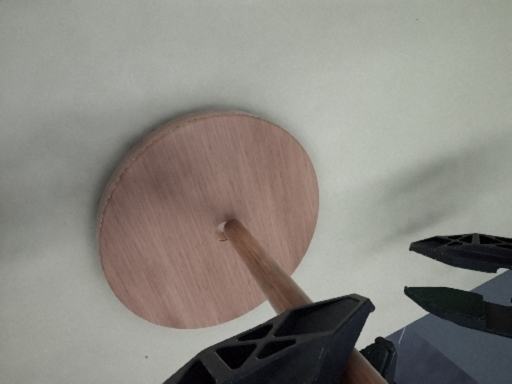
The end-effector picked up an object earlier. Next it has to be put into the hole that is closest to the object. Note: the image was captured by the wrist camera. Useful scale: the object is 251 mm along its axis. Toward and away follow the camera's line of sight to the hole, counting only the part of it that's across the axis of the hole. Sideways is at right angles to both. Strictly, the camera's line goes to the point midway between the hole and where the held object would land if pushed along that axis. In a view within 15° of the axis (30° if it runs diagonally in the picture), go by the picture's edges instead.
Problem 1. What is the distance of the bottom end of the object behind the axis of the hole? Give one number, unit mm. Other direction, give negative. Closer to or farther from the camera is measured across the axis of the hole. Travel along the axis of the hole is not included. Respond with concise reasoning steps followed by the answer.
Leading end at [232, 228], hole at [225, 231]
Gap along the axis ≈ 3.5 mm
Pushed straight in, it lands at [230, 225]
Its miss has a component of 0.3 px toward the viewer
Scale that way ≈ 1.3 px/mm
Offset = 0.3 / 1.3 = 0.2 mm
=> -0.2

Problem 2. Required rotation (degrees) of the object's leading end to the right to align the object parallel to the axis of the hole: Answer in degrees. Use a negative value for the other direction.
-2

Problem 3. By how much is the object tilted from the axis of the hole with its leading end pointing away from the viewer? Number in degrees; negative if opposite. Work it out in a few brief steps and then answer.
If it were straight, the object would be seen about 37° from end-on
It's seen about 17° from end-on
Its rear end leans 37 - 17 = 20° toward the viewer, so its leading end points away from the viewer
=> 20
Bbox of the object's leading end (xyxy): [223, 218, 242, 237]
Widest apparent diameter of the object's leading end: 20 px
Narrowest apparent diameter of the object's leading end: 18 px
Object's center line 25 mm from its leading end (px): [241, 239]
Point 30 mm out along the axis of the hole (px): [246, 255]
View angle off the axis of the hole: 36°
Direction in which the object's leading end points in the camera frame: [-0.24, -0.14, 0.96]
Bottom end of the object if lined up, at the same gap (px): [227, 234]
